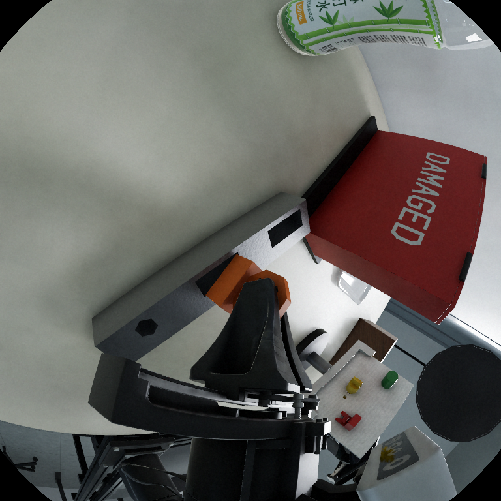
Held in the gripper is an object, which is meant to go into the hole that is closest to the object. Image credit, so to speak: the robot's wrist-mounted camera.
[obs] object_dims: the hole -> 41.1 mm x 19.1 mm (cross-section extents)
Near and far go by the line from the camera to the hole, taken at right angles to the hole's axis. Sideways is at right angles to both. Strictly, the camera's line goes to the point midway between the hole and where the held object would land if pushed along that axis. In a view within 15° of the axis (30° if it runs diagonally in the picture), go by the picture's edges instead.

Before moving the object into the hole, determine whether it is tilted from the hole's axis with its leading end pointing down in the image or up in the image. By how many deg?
Down, 7 degrees
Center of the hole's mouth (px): (221, 274)
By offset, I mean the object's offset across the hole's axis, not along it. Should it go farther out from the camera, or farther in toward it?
Farther in toward the camera, 4.9 mm.
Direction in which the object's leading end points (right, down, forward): [-0.62, -0.23, 0.75]
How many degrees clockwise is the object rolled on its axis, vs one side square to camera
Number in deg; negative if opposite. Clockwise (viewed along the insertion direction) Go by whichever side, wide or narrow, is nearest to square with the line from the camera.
7
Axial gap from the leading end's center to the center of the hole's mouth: 4.6 mm
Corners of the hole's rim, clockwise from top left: (194, 281), (237, 251), (244, 268), (204, 297)
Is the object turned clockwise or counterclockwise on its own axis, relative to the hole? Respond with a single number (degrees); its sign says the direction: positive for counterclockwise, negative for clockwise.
16
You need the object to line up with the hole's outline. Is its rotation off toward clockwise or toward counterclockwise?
It's off toward counterclockwise.
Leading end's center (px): (227, 280)
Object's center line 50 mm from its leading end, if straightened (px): (268, 317)
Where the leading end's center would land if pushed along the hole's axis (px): (224, 277)
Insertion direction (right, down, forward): [-0.59, -0.39, 0.71]
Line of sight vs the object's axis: 40 degrees
